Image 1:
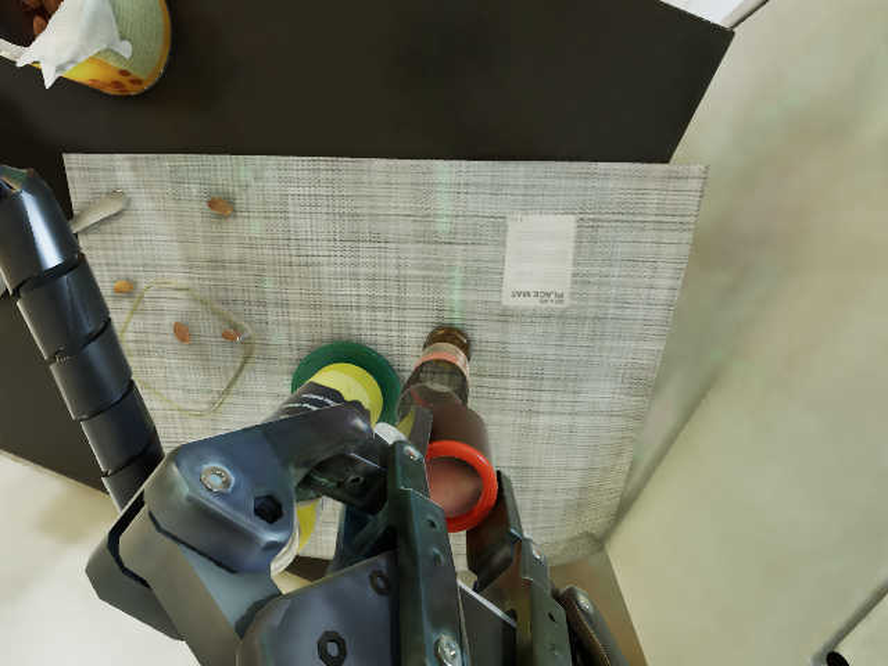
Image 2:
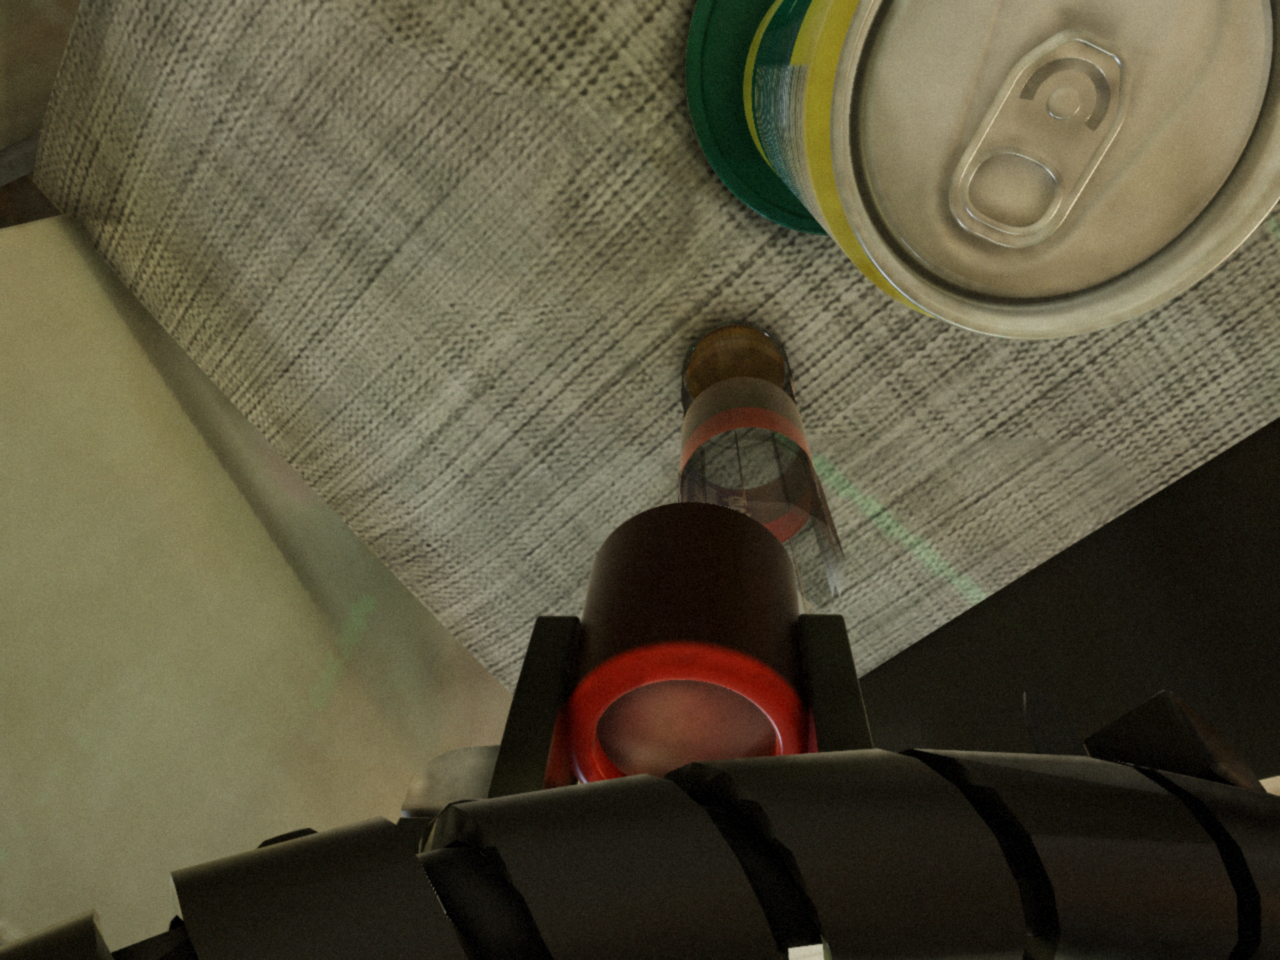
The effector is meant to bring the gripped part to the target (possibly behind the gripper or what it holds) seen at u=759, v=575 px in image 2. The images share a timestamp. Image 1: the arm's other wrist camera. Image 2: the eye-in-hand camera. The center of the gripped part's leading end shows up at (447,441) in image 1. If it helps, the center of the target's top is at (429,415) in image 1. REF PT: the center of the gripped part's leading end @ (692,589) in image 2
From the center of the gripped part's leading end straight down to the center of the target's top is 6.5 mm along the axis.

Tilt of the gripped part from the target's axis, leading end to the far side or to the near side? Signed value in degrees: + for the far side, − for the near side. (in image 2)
-3.4
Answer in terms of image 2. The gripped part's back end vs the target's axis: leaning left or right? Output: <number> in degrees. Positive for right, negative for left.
-1.3
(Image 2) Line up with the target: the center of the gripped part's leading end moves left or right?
Right
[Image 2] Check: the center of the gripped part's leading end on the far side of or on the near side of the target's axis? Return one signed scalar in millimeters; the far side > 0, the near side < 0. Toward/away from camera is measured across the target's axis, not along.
-2
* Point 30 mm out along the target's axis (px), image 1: (418,448)
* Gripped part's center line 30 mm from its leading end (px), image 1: (443,479)
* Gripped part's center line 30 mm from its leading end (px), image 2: (690,707)
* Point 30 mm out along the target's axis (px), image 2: (774,676)
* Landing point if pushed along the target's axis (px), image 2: (692,570)
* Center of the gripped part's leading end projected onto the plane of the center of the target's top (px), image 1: (448,434)
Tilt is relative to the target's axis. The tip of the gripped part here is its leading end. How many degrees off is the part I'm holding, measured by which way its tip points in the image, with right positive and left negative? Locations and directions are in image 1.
-2.6°
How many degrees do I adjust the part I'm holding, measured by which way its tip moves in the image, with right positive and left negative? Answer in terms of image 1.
2.6°
